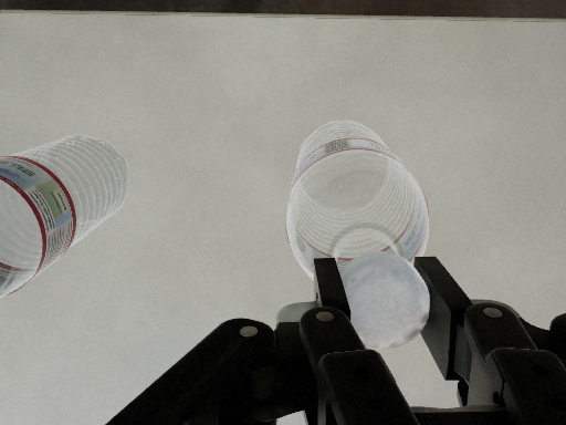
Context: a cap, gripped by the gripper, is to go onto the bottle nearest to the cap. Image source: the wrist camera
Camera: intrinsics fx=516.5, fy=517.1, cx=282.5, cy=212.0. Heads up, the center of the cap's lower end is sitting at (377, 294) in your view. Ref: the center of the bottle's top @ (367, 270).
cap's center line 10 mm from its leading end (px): (384, 306)
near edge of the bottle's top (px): (360, 239)
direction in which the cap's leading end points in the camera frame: [-0.02, -0.21, 0.98]
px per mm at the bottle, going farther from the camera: 2.7
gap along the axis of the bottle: 16.0 mm
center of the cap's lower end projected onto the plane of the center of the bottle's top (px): (372, 274)
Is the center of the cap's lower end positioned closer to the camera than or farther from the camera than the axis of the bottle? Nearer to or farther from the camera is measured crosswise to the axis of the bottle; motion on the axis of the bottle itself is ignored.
farther
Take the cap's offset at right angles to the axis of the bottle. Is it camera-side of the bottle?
No.
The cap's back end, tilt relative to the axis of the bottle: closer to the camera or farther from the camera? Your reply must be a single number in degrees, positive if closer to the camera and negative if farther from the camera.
2.1
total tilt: 6.1°
